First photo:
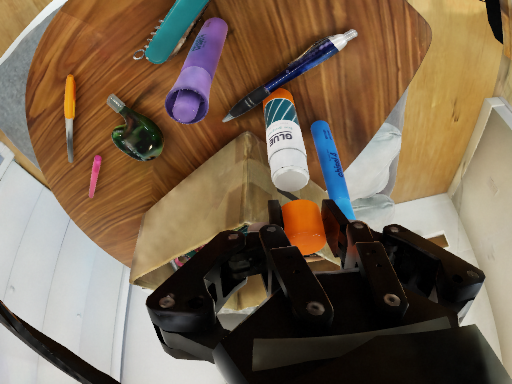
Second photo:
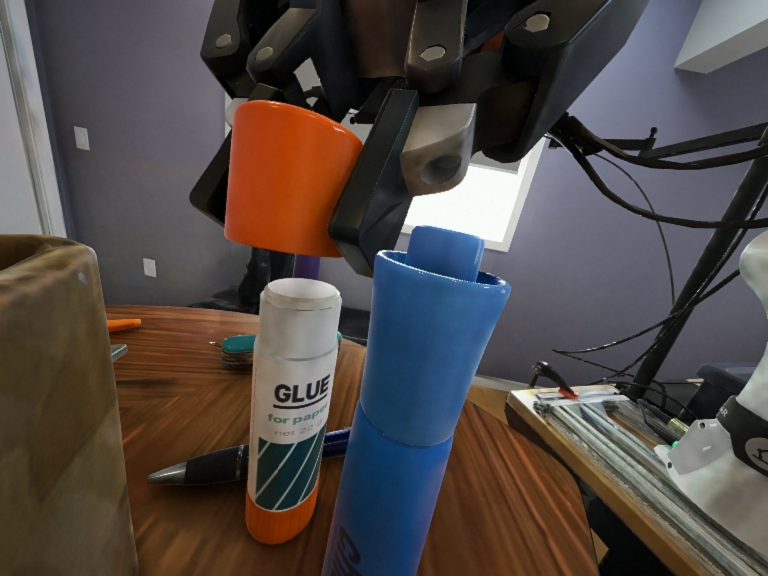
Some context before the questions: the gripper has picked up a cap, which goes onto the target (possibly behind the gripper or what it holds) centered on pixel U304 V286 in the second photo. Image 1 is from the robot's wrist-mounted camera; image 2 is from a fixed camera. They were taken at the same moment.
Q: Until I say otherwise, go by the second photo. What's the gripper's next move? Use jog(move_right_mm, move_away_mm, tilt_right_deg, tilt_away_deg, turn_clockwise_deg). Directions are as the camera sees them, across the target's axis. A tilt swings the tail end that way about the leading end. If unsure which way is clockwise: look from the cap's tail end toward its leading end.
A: jog(4.4, 14.1, -2, -3, 0)
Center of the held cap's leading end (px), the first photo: [299, 212]
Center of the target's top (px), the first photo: [291, 181]
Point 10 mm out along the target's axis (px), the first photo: [293, 194]
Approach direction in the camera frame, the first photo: [-0.02, -0.79, 0.62]
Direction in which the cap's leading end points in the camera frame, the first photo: [-0.01, -0.75, 0.66]
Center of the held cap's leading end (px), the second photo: [291, 246]
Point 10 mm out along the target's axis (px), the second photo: [307, 255]
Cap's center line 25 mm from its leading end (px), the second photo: [303, 133]
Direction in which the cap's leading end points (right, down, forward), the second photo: [-0.19, 0.96, 0.20]
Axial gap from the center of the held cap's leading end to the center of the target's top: 15 mm
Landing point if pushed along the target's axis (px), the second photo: [286, 301]
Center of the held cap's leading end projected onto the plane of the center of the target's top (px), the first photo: [296, 194]
